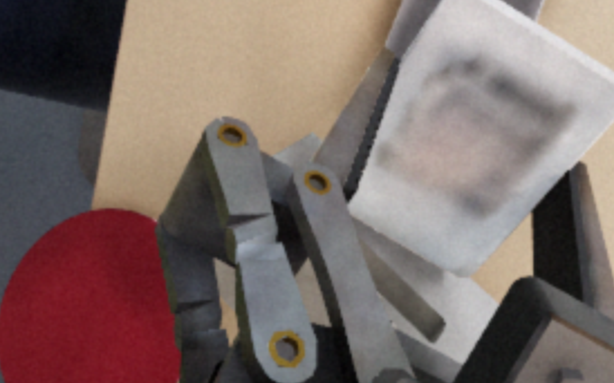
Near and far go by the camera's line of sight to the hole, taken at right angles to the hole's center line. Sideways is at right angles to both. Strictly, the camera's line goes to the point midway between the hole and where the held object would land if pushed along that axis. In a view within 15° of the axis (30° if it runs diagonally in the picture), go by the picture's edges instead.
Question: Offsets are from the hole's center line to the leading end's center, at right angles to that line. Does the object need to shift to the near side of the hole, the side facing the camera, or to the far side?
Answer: near

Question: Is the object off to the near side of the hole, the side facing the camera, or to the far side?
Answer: far

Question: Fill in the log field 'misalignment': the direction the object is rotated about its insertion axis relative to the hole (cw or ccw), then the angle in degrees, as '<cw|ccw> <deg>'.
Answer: ccw 19

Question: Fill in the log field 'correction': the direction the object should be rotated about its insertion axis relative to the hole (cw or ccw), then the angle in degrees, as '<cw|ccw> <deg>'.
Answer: cw 19

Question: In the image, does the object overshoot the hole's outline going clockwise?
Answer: No.
